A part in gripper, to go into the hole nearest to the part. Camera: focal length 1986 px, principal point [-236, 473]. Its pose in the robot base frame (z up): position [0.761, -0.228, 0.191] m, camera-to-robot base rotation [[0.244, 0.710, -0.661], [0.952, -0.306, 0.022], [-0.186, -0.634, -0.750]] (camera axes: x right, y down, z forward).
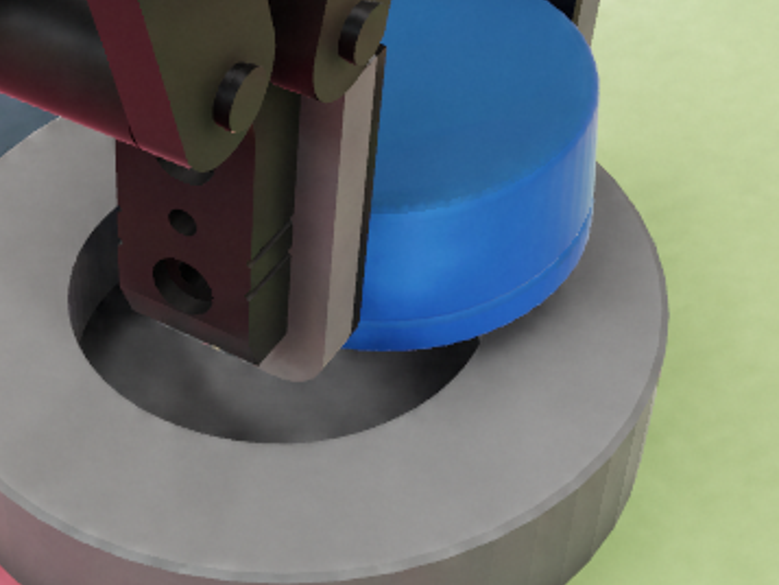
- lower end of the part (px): [382, 222]
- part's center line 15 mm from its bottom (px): [384, 108]
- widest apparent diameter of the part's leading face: 404 px
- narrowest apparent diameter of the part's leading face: 256 px
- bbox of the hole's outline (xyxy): [68, 149, 491, 443]
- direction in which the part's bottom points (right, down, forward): [0.22, 0.67, 0.71]
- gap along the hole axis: 2.8 mm
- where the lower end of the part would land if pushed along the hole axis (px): [381, 242]
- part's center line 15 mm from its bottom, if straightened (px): [390, 112]
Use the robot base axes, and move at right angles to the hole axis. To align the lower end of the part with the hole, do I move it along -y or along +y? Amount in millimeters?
-y, 12.6 mm
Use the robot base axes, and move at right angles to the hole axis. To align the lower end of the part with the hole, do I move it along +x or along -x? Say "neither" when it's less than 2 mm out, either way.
neither
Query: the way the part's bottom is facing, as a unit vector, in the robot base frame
[0.05, 0.02, -1.00]
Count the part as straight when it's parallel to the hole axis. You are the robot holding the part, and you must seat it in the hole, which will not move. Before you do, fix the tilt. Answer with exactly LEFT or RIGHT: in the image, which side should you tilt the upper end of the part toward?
RIGHT
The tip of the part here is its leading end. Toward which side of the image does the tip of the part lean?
Right
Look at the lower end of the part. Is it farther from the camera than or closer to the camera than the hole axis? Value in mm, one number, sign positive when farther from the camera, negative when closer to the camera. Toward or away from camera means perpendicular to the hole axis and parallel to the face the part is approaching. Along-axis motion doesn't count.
6.9
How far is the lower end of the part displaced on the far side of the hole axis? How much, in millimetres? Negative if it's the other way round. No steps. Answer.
6.9
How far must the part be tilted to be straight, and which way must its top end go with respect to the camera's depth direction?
2.3 degrees, top end toward the camera
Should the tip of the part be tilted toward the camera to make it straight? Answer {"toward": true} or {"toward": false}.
{"toward": false}
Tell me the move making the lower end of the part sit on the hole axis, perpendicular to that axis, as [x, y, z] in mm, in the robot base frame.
[1.5, -12.6, 0.0]
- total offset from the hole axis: 12.7 mm
